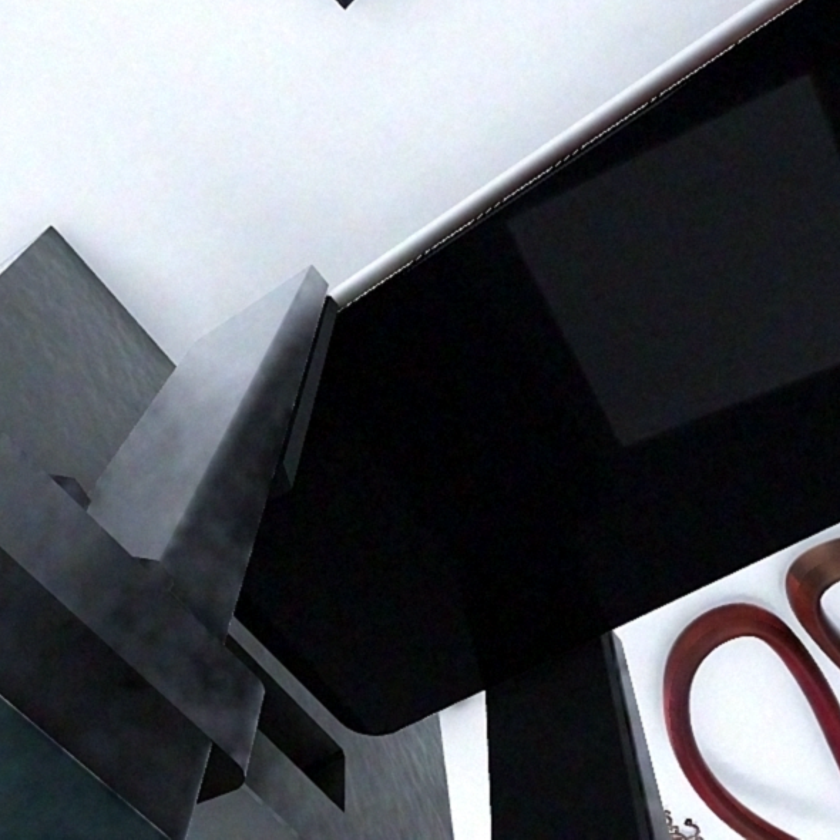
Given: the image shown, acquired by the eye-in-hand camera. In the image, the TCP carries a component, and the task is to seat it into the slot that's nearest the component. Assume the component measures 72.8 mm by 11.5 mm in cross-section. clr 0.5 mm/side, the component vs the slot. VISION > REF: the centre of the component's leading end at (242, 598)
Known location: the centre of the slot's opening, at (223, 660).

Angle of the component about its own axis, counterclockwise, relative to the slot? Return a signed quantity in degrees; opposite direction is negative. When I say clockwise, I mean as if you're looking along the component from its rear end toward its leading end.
-1
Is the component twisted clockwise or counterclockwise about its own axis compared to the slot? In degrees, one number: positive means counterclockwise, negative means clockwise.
-1
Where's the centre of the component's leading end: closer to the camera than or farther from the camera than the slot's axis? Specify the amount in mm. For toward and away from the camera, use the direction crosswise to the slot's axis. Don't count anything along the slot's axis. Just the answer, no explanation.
2 mm farther
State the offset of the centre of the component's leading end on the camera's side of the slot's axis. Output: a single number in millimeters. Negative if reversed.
-2
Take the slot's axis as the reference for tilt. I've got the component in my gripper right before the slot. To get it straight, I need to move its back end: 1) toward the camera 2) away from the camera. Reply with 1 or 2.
2
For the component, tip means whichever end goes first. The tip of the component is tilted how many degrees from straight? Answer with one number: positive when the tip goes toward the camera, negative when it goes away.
-3°
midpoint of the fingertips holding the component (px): (418, 504)
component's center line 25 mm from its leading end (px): (355, 533)
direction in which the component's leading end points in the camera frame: [-0.79, 0.54, 0.30]
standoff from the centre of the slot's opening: 8 mm
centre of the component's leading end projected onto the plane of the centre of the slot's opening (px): (209, 616)
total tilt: 3°
